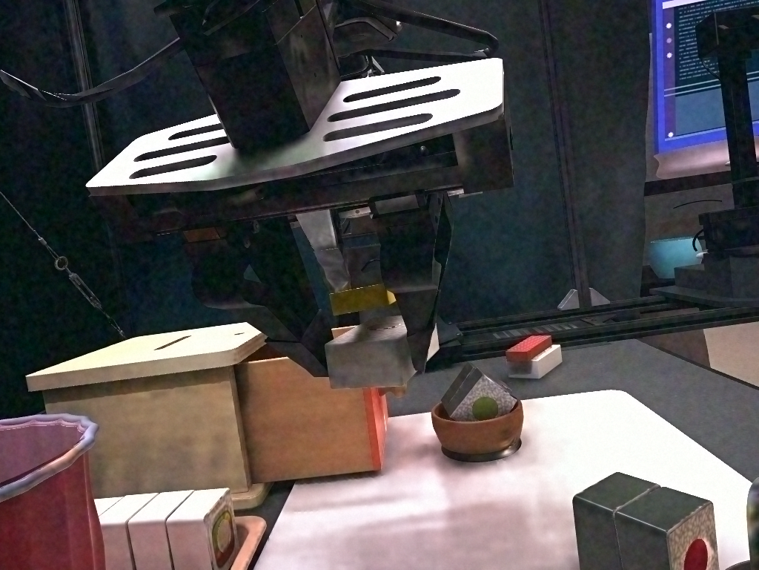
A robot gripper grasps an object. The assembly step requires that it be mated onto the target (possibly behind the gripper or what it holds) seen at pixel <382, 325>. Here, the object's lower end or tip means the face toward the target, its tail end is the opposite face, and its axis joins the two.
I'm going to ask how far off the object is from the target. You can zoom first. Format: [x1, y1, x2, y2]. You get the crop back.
[240, 180, 470, 410]
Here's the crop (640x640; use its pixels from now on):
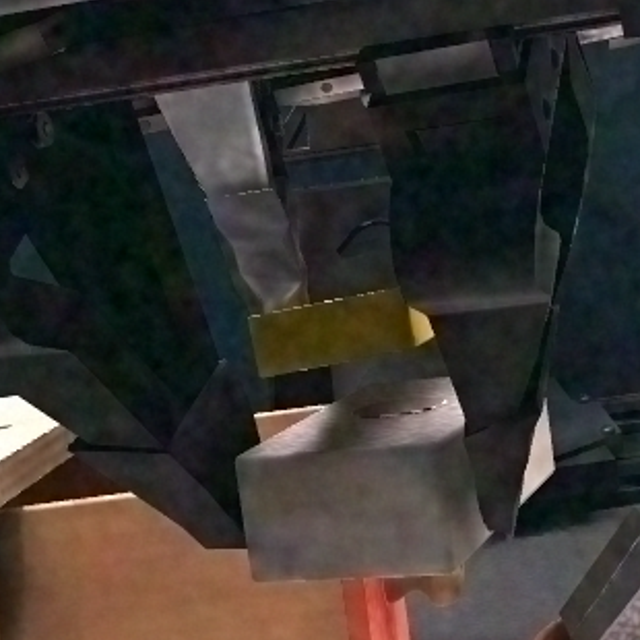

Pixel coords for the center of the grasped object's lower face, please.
(367, 351)

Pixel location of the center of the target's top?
(395, 406)

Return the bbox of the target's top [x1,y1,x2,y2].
[217, 363, 542, 457]

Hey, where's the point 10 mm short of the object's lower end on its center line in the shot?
(356, 296)

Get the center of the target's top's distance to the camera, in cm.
27.2 cm

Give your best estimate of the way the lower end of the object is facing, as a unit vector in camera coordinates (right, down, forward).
[0.19, 0.98, 0.00]

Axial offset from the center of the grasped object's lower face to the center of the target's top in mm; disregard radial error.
10.3 mm

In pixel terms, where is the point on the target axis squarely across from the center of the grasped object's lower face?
(387, 349)

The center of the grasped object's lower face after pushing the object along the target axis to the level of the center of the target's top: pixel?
(375, 408)

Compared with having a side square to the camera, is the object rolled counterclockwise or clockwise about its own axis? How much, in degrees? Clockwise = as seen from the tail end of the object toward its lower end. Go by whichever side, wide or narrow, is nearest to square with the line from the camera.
8° clockwise

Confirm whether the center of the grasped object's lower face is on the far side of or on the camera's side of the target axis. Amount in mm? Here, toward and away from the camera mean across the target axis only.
Can't tell exactly from this view: probably between 2.0 mm to the camera's side and 8.0 mm to the far side. A closer look or another angle would help.

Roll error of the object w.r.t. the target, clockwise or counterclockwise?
Counterclockwise

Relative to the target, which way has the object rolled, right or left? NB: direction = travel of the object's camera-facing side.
Right

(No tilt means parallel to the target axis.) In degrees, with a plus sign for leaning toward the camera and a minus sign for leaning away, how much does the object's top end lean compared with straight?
-5°

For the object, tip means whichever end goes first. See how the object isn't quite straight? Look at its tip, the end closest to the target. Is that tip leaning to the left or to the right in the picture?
Right

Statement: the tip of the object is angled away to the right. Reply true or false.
true
